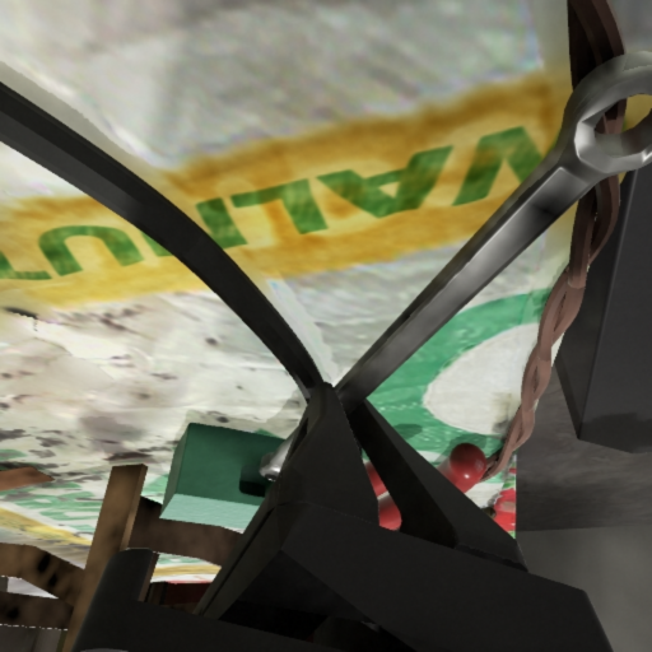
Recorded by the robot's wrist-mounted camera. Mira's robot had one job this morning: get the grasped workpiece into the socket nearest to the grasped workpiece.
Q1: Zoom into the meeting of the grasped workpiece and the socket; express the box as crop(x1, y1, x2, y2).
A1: crop(210, 420, 340, 550)
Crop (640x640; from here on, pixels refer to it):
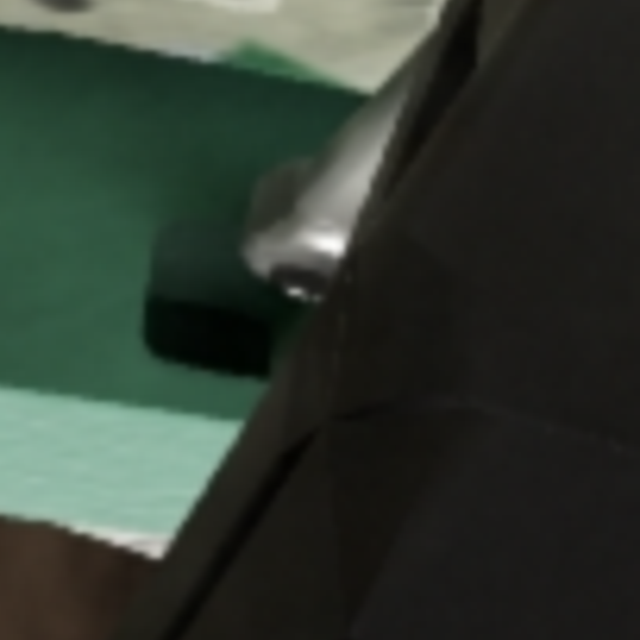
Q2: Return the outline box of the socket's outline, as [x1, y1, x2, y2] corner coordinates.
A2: [137, 208, 356, 393]
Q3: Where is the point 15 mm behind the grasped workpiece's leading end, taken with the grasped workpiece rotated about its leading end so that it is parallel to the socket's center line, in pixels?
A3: (353, 205)
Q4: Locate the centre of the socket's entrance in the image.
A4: (250, 300)
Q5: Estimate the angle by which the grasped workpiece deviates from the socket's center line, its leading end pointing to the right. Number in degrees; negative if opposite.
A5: 0
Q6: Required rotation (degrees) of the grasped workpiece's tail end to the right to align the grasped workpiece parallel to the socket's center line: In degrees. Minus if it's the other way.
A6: 0
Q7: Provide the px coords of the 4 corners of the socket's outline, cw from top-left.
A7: (157, 208), (356, 244), (344, 393), (137, 361)
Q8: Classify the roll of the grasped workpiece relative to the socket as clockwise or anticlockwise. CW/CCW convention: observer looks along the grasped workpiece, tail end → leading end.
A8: Clockwise
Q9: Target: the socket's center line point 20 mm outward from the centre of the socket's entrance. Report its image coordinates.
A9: (322, 232)
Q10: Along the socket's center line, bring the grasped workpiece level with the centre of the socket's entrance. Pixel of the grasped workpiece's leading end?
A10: (289, 266)
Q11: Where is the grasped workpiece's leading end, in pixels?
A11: (298, 257)
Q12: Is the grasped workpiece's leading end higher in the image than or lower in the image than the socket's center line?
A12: Higher
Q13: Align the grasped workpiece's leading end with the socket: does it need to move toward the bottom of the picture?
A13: Yes
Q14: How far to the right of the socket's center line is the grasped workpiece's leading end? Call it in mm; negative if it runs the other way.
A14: +3.5
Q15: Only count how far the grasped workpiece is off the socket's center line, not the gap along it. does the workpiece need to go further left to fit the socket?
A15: yes
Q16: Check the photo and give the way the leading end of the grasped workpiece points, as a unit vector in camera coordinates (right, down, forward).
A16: [-0.41, 0.54, 0.73]
